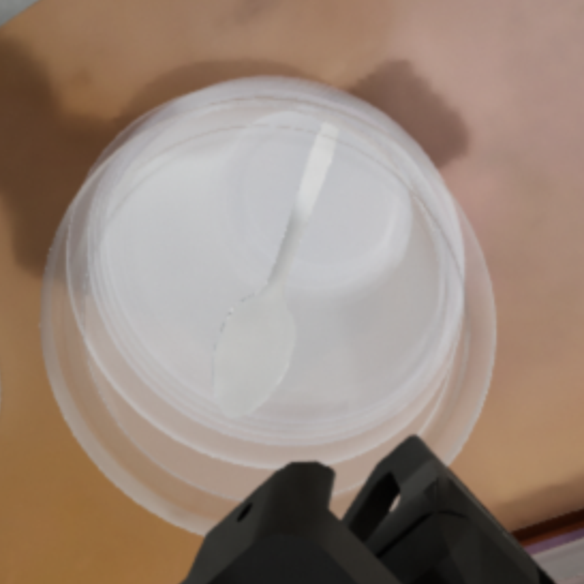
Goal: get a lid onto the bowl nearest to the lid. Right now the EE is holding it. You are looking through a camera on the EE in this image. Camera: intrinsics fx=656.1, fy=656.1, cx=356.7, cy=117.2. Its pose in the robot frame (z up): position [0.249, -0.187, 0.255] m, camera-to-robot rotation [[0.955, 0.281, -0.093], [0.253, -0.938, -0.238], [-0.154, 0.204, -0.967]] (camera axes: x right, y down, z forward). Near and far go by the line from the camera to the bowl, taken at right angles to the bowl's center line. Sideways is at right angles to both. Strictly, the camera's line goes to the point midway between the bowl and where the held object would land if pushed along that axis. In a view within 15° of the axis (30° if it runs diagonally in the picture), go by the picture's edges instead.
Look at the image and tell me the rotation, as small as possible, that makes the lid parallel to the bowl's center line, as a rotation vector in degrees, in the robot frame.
[8, -3, 0]
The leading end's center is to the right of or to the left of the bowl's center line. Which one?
Right
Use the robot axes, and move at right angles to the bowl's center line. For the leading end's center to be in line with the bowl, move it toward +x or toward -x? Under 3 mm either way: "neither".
-x
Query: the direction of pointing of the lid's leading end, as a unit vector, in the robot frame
[-0.06, -0.14, -0.99]
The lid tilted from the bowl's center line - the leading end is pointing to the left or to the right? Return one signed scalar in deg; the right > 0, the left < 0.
-1
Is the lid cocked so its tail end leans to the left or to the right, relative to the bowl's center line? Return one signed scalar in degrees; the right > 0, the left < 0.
1
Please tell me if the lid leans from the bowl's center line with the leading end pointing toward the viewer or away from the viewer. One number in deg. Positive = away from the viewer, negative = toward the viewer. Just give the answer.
9
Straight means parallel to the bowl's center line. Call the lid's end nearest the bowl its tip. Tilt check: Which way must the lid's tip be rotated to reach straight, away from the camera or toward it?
The tip must be rotated 9° toward the camera.
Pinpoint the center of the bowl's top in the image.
[254, 291]
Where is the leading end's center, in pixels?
[267, 319]
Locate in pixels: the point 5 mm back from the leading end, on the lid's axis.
[264, 327]
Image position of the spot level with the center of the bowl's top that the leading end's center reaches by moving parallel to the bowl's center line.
[277, 302]
